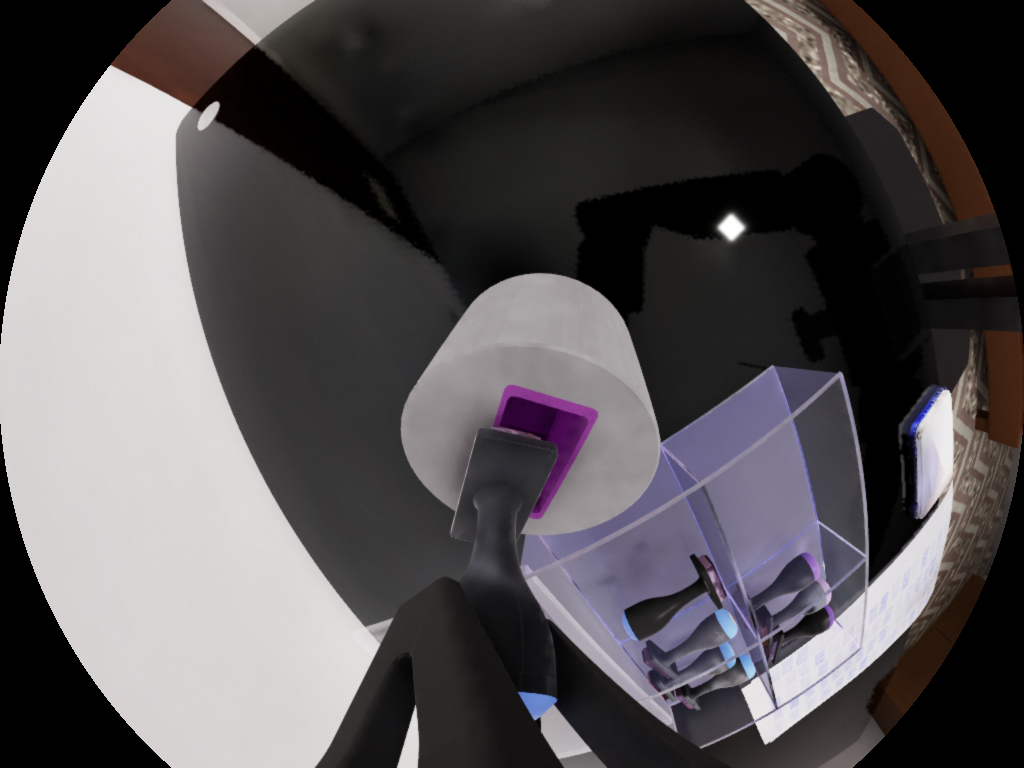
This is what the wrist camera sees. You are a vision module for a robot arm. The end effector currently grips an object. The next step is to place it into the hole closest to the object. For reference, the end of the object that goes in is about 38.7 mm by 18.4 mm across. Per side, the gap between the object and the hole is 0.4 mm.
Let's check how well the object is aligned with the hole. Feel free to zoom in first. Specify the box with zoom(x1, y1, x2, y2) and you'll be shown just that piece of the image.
zoom(280, 358, 690, 768)
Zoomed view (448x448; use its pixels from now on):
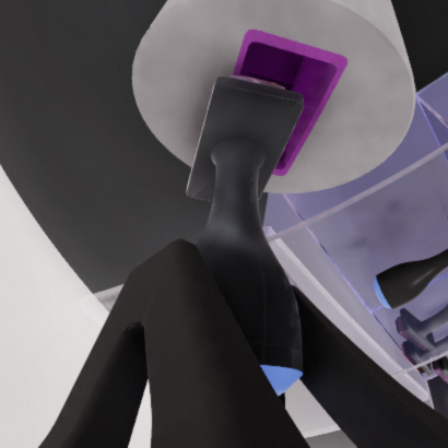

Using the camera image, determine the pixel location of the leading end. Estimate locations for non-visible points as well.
(239, 131)

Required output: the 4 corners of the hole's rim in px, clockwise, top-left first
(250, 39), (339, 66), (282, 170), (214, 152)

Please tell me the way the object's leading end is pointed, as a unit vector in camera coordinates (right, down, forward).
[0.01, -0.49, 0.87]

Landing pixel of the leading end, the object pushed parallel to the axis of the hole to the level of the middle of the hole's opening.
(241, 123)

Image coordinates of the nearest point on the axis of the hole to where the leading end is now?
(267, 123)

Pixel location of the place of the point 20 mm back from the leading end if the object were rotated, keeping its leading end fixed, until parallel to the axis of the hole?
(223, 201)

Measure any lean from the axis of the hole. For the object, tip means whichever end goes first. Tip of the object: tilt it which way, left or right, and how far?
7° to the right

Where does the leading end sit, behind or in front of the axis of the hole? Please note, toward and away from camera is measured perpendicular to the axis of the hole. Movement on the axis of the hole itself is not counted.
behind

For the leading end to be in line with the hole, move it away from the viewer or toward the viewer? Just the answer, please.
toward

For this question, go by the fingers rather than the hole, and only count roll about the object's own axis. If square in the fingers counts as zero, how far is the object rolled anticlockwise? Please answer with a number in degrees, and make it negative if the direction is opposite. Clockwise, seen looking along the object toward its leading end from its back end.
30

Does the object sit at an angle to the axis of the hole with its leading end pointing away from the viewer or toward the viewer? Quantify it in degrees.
5 deg away
